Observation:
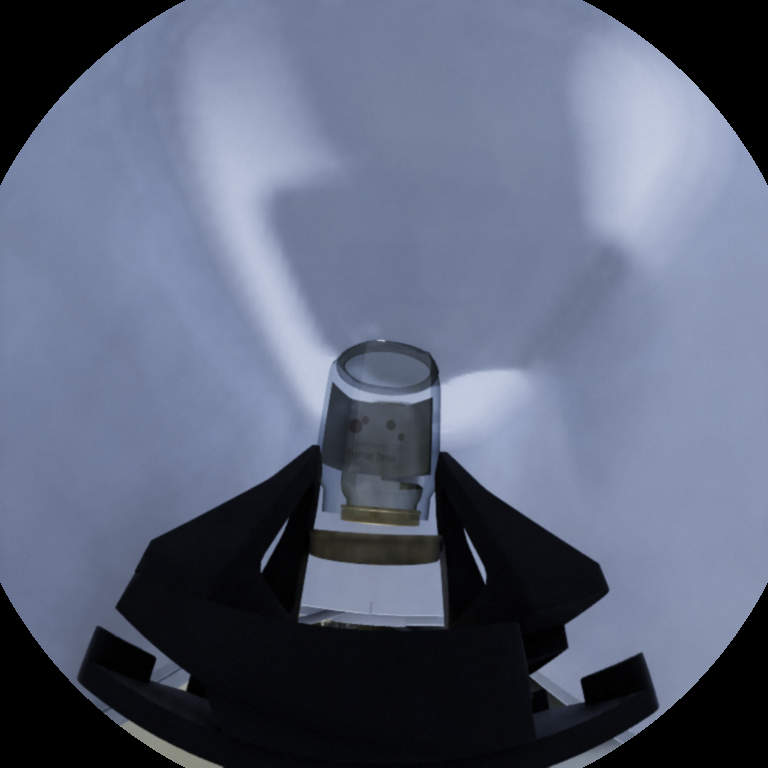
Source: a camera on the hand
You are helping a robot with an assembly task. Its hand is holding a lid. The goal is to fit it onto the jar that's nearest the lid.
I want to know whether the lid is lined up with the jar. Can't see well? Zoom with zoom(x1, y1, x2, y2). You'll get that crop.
zoom(280, 410, 530, 660)
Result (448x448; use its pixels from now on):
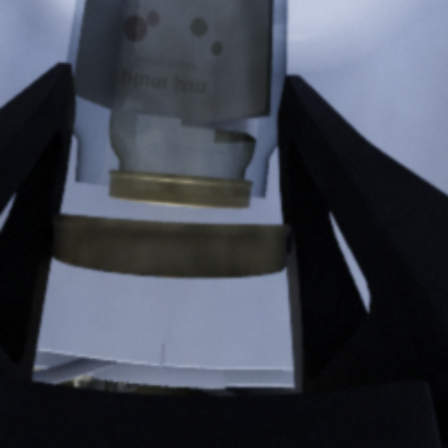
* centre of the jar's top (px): [170, 192]
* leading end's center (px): [170, 223]
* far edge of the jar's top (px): [170, 192]
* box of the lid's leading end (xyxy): [52, 212, 290, 225]
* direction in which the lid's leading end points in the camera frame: [0.04, -0.87, 0.49]
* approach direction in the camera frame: [0.08, -0.90, 0.43]
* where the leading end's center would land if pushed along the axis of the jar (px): [173, 192]

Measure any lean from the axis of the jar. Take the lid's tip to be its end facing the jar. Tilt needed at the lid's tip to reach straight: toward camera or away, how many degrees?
Toward, 4°

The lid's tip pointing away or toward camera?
away

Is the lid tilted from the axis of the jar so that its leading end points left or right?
left

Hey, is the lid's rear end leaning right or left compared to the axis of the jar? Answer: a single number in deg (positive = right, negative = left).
+2

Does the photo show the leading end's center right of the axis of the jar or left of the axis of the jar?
right
